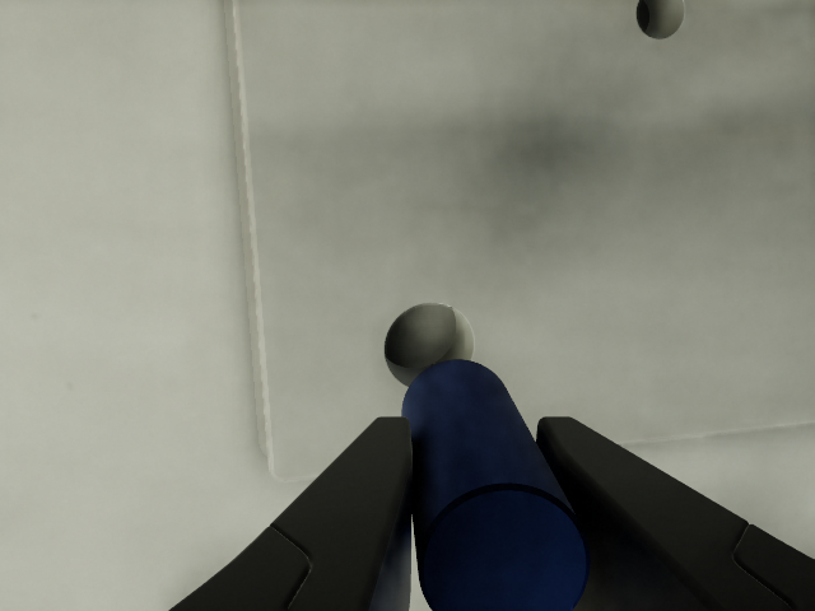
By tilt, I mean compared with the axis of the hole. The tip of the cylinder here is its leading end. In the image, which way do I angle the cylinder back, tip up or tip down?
Tip up
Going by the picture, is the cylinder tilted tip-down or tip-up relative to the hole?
tip-down
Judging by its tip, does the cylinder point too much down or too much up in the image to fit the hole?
down
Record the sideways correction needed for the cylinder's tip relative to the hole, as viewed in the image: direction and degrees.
Left, 8°
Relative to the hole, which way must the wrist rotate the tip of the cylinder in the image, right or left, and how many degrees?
Left, 8 degrees
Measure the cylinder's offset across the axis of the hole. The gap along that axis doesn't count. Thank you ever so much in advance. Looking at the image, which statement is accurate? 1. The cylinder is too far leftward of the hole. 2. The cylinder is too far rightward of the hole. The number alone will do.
1
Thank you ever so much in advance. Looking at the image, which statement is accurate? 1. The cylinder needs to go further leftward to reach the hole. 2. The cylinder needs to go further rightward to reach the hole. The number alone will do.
2
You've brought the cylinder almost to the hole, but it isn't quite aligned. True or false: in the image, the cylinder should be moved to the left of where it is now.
False
